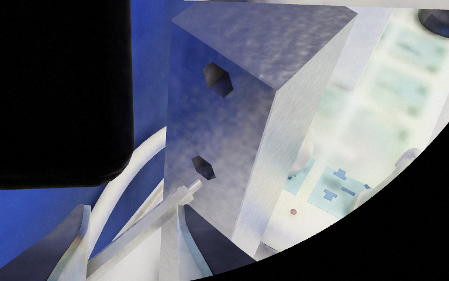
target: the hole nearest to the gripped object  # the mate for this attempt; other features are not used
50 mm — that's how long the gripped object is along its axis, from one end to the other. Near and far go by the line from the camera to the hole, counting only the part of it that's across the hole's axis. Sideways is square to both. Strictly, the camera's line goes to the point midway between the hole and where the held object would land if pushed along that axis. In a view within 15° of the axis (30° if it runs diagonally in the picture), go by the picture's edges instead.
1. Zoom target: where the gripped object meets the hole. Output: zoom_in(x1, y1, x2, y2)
zoom_in(100, 100, 280, 280)
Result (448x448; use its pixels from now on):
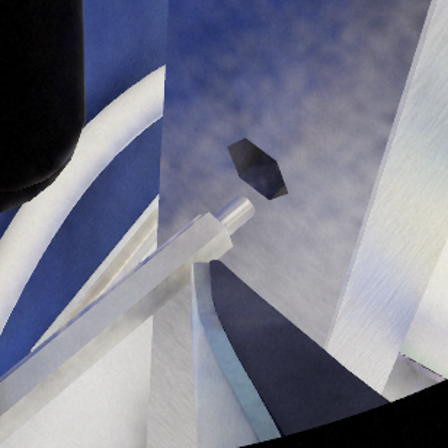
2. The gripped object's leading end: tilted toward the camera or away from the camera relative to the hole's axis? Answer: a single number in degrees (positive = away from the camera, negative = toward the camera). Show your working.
Leading end at [247, 204]
30 mm back along its center line: [43, 374]
If it were straight, that would be at [58, 390]
The difference has a component of 0.7 px away from the camera
At about 2.53 px/mm, that's 0.7 / 2.53 = 0.3 mm
Its rear end leans asin(0.3 / 30) = 1° that way, so its leading end points toward the camera
Answer: -1
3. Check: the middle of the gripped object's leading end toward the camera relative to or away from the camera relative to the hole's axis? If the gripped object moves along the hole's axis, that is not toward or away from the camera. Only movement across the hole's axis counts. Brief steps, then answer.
Leading end at [247, 204], hole at [257, 169]
Gap along the axis ≈ 5.2 mm
Pushed straight in, it lands at [276, 175]
Its miss has a component of 9.2 px toward the camera
Scale that way ≈ 3.94 px/mm
Offset = 9.2 / 3.94 = 2.3 mm
Answer: Toward
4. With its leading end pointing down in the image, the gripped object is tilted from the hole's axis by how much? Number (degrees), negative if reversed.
4
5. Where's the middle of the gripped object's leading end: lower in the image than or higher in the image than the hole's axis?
Lower
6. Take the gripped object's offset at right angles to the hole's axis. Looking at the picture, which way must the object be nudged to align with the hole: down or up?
Up
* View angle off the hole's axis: 63°
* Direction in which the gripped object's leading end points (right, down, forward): [0.67, -0.54, 0.51]
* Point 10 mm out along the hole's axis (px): [201, 224]
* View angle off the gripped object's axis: 65°
